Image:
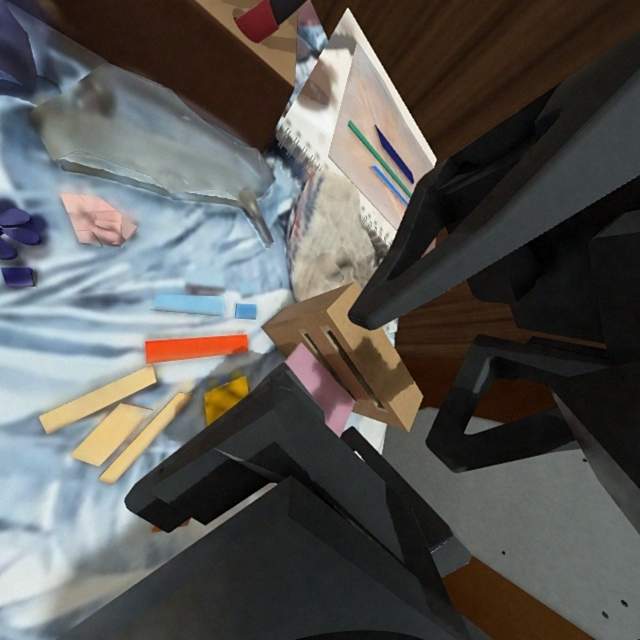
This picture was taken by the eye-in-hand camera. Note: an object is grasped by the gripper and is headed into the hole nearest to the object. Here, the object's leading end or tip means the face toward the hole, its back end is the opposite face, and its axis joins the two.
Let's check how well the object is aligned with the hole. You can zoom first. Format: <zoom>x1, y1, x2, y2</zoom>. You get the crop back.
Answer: <zoom>250, 300, 390, 440</zoom>
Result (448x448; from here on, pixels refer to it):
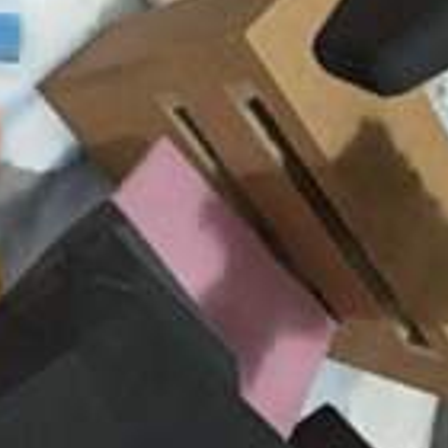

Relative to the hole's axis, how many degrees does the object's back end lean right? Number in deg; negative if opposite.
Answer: 6

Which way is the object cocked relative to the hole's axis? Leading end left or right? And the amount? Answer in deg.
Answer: left, 6°

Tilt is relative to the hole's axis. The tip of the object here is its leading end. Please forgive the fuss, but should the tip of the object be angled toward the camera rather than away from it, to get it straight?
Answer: Yes

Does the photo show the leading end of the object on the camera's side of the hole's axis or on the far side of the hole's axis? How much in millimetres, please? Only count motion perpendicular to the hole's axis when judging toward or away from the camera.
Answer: far side, 1.5 mm

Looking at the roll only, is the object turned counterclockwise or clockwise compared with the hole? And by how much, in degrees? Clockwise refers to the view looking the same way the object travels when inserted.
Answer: counterclockwise, 6°

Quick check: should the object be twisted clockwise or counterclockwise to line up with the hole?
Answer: clockwise

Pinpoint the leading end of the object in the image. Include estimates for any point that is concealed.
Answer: [251, 234]

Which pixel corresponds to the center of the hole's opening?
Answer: [258, 222]

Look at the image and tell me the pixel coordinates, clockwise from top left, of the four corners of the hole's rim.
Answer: [163, 108], [182, 106], [345, 325], [322, 319]

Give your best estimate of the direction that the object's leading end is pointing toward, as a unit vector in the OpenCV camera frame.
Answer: [0.48, -0.62, 0.61]

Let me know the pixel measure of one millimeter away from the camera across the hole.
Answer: 1.6

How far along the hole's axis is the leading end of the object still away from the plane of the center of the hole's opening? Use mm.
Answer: 3.1 mm

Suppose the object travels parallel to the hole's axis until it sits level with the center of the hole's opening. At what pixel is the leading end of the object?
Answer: [258, 224]
